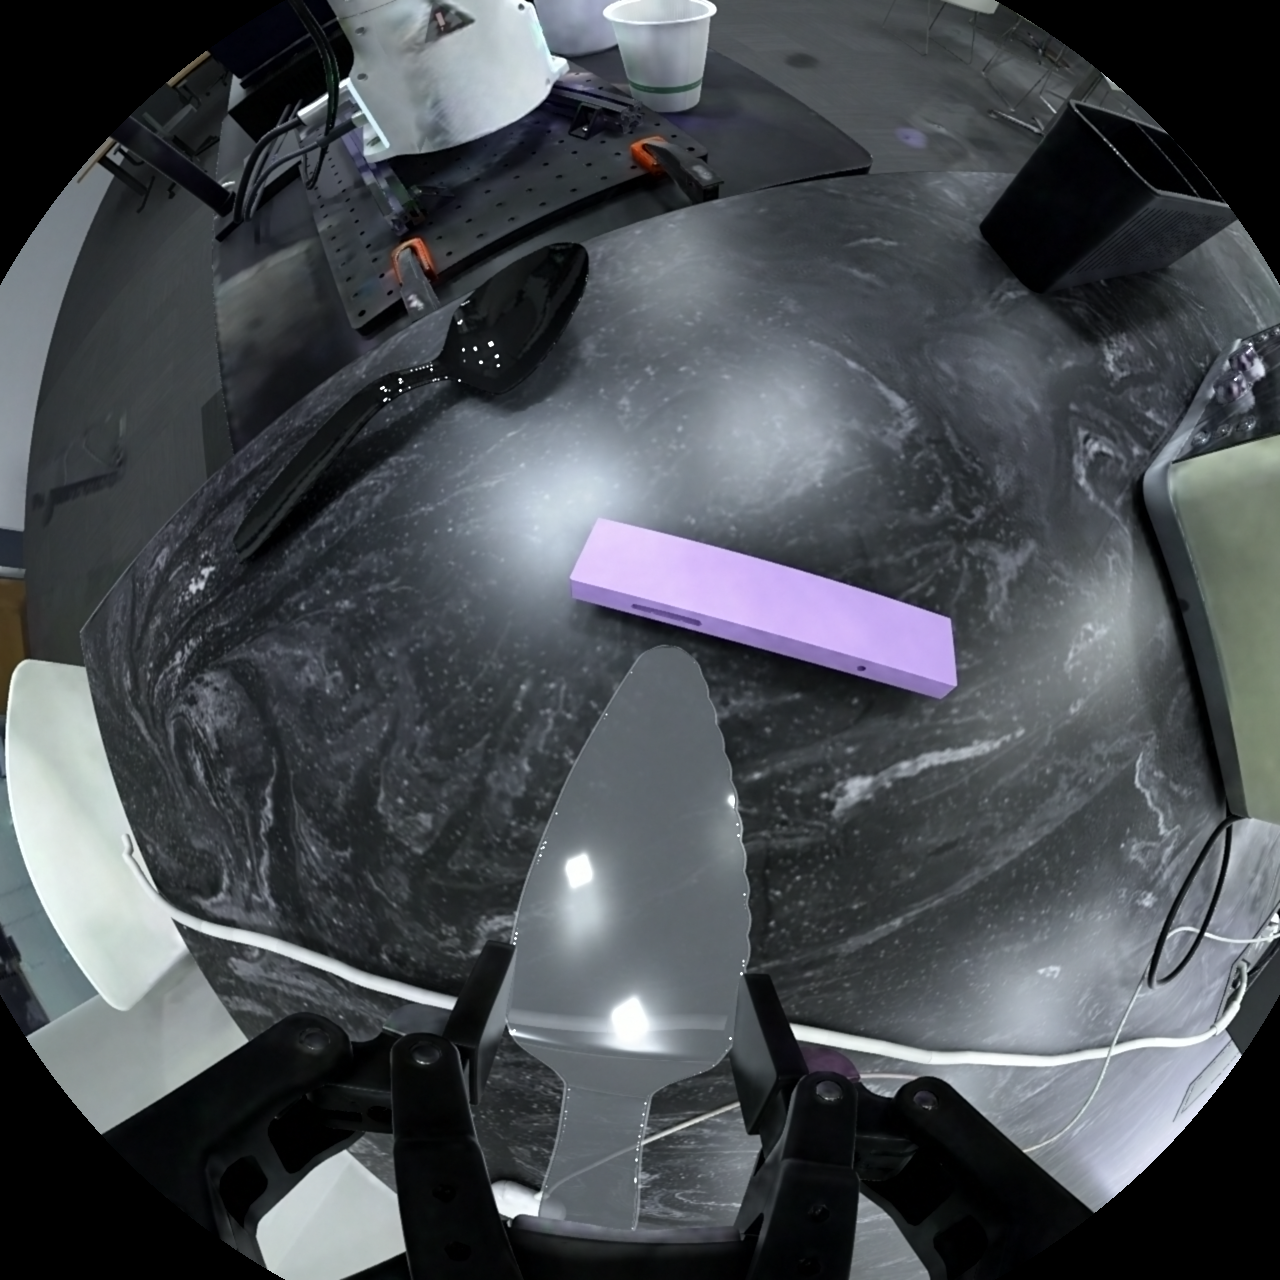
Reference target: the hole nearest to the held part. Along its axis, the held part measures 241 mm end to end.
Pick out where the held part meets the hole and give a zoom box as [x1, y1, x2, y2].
[470, 510, 810, 850]
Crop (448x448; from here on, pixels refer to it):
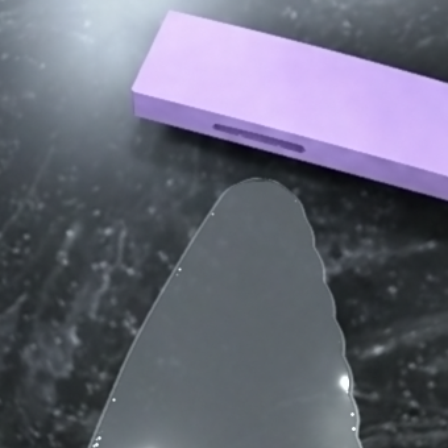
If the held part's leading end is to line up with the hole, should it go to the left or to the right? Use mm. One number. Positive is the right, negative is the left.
-4
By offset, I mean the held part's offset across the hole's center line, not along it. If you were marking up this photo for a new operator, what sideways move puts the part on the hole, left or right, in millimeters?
Left, 4 mm
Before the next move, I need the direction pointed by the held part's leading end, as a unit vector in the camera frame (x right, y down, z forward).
[0.13, -0.83, 0.55]
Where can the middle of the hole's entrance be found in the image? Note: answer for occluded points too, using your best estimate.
(258, 137)
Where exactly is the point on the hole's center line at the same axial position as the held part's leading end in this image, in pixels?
(249, 166)
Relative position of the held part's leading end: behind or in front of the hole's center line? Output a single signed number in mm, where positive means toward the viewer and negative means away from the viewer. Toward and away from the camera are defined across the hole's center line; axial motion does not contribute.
-3
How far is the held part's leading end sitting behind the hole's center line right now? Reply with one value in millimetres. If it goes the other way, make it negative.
3
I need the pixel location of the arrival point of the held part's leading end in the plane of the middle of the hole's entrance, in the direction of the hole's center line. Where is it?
(273, 149)
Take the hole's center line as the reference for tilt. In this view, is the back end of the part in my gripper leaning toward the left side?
No
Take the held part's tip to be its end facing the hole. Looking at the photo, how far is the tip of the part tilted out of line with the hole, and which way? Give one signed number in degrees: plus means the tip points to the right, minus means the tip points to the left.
-8°
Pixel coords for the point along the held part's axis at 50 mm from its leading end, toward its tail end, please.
(239, 377)
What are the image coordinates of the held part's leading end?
(265, 177)
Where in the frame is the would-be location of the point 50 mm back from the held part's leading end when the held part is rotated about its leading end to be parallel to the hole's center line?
(208, 370)
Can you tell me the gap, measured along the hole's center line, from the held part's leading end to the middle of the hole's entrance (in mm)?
9 mm
